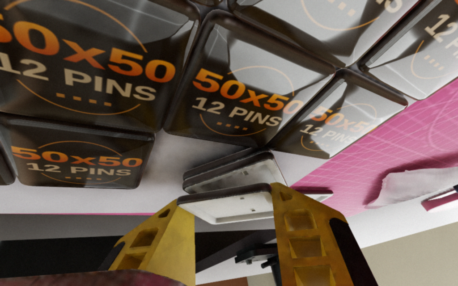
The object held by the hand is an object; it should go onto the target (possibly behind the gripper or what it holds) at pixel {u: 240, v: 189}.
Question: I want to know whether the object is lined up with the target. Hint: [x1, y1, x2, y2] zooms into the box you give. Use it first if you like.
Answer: [100, 60, 310, 270]
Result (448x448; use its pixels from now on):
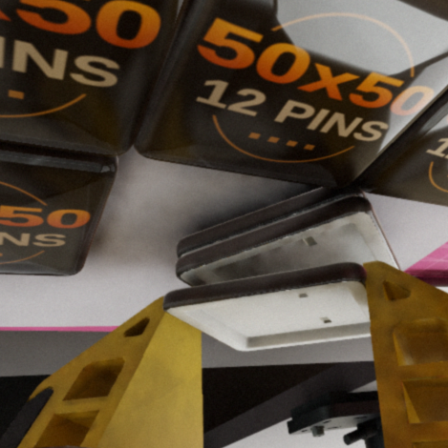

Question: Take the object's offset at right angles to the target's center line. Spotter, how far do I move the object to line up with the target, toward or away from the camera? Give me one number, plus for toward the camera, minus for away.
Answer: +5.2 mm

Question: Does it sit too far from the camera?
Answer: Yes.

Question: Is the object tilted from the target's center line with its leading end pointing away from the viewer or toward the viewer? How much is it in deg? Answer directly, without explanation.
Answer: Toward, 1°

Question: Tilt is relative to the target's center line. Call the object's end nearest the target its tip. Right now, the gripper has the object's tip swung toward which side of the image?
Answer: Right

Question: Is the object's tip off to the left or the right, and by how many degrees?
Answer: The right, 8°

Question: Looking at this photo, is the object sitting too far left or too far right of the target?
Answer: It's sitting too far left.

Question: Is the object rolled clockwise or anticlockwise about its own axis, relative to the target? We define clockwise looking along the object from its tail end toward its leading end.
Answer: Clockwise

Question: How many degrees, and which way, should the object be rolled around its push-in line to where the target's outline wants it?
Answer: 2° counterclockwise.

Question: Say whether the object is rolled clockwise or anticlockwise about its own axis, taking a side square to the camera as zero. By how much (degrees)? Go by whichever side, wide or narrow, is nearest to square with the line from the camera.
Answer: Anticlockwise, 17°

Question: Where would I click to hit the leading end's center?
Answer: (287, 300)

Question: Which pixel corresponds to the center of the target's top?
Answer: (300, 277)

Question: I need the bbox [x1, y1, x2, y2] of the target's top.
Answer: [167, 205, 405, 324]

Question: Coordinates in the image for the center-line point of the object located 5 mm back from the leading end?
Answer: (287, 318)

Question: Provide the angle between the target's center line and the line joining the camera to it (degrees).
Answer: 68°

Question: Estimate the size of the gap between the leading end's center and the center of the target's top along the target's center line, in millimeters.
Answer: 3.7 mm

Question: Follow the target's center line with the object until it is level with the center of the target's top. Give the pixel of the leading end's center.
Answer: (284, 287)

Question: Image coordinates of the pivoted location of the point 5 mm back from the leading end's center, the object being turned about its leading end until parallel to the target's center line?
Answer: (290, 317)

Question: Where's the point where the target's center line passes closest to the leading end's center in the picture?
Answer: (303, 289)
